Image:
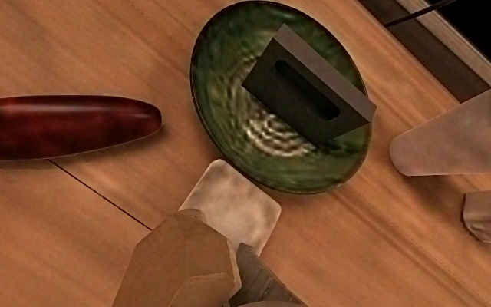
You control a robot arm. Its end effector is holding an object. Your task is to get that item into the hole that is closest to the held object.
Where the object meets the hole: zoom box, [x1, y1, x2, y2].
[190, 0, 460, 270]
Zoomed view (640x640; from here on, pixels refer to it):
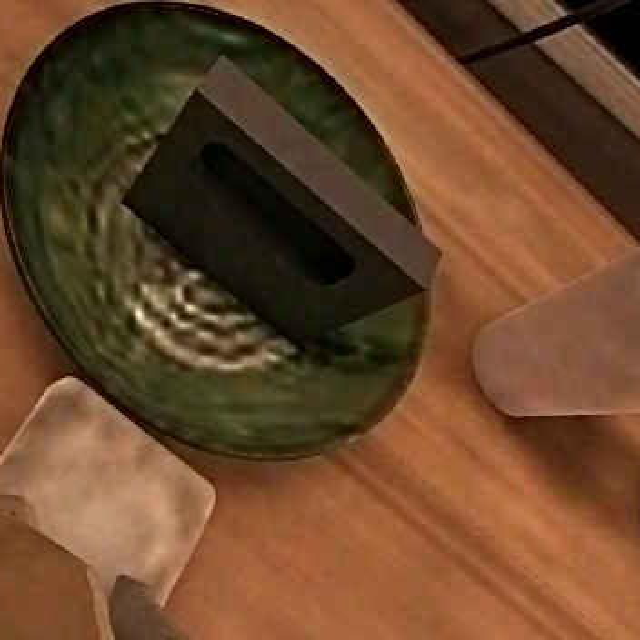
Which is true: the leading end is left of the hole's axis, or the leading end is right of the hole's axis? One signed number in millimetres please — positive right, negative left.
-0.3
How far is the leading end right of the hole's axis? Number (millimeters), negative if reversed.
-0.3
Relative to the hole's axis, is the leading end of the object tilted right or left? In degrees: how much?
0°
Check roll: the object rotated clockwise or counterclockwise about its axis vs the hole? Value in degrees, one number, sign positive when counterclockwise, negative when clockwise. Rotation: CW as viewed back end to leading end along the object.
-5
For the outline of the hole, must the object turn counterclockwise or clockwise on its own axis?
counterclockwise
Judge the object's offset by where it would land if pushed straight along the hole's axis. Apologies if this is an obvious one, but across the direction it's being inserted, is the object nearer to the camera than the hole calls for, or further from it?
further
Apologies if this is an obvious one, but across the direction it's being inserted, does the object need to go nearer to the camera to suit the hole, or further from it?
nearer
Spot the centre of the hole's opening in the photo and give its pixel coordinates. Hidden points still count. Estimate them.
(271, 218)
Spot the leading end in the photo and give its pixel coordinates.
(140, 434)
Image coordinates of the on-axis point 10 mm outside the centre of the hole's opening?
(260, 236)
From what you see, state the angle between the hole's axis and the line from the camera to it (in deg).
46°
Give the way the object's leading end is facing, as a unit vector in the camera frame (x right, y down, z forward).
[0.50, -0.76, 0.40]
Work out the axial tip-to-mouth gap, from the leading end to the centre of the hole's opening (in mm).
91.2 mm
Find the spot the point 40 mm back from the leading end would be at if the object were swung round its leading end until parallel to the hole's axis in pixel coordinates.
(79, 534)
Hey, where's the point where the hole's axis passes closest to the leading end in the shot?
(155, 410)
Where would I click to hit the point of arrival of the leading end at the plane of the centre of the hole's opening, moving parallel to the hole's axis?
(246, 258)
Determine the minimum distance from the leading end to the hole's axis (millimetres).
26.9 mm
